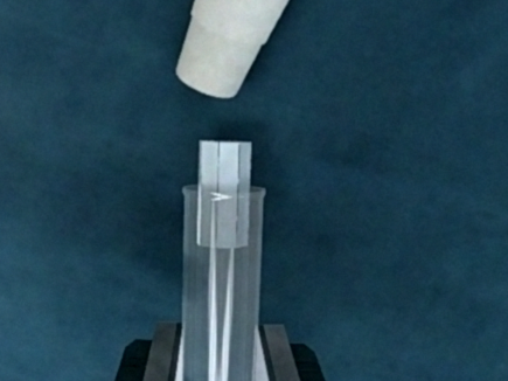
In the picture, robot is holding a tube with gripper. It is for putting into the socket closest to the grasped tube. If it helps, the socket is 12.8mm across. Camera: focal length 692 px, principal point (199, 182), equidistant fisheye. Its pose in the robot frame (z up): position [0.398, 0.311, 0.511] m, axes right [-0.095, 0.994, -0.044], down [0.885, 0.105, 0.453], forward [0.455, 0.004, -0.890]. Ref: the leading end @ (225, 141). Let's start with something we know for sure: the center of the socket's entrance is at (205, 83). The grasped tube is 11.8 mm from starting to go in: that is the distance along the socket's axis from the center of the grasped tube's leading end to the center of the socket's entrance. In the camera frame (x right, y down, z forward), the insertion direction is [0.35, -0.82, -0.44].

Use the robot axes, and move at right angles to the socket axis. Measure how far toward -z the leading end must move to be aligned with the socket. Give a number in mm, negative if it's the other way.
0
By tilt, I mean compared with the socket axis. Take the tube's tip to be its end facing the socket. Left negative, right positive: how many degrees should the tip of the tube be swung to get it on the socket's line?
21°
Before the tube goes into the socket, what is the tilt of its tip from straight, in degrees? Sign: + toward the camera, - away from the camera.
-21°
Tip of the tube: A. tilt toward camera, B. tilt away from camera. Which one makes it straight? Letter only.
A
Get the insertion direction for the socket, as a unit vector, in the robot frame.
[-0.96, 0.26, 0.00]
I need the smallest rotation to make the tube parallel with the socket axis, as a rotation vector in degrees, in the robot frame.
[6, 22, -19]
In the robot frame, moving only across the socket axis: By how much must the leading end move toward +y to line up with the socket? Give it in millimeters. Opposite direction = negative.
-9
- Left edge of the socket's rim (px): (179, 72)
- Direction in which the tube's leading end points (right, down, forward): [0.02, -1.00, -0.09]
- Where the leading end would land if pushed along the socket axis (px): (244, 97)
